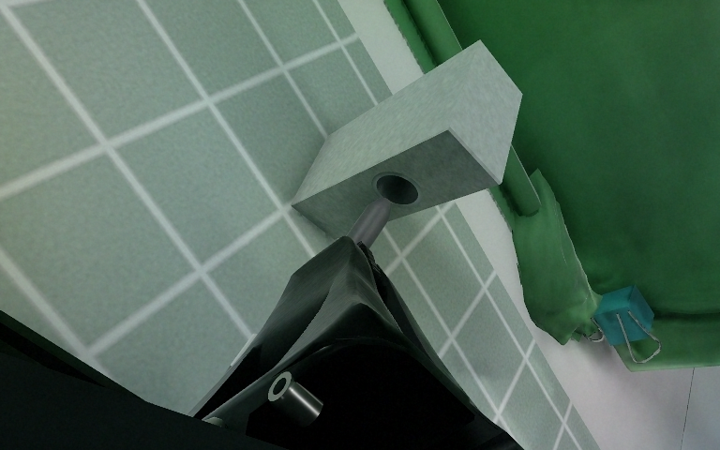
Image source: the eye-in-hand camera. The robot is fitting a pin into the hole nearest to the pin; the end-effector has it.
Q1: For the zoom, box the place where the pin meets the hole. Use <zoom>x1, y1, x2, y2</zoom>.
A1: <zoom>330, 150, 460, 280</zoom>
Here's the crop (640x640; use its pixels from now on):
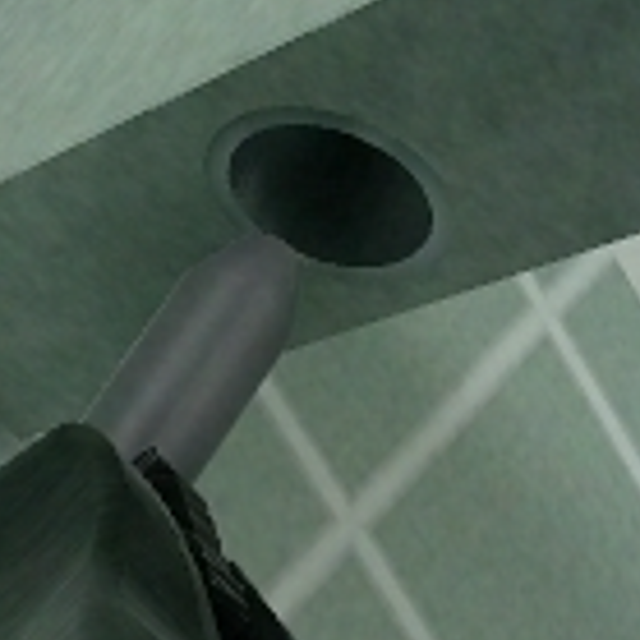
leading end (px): (276, 250)
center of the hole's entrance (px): (329, 198)
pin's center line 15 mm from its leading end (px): (152, 430)
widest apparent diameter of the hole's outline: 214 px
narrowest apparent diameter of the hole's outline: 129 px
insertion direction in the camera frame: [0.34, -0.79, 0.52]
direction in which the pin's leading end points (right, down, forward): [0.53, -0.76, 0.38]
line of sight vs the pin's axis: 63°
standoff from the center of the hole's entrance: 4 mm
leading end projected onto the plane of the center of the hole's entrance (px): (296, 202)

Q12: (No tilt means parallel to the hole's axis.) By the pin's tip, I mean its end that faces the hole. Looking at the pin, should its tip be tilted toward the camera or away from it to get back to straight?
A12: away

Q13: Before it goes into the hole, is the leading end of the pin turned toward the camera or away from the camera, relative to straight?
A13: toward

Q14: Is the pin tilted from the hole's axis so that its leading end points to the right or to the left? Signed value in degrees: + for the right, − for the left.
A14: +11

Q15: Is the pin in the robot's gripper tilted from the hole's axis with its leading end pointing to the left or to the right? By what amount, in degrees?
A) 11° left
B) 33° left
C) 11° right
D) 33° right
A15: C

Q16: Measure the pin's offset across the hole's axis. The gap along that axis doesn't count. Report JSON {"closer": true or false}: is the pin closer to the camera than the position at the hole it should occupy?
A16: {"closer": false}

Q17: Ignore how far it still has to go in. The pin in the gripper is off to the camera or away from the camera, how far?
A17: Away from the camera, 2 mm.
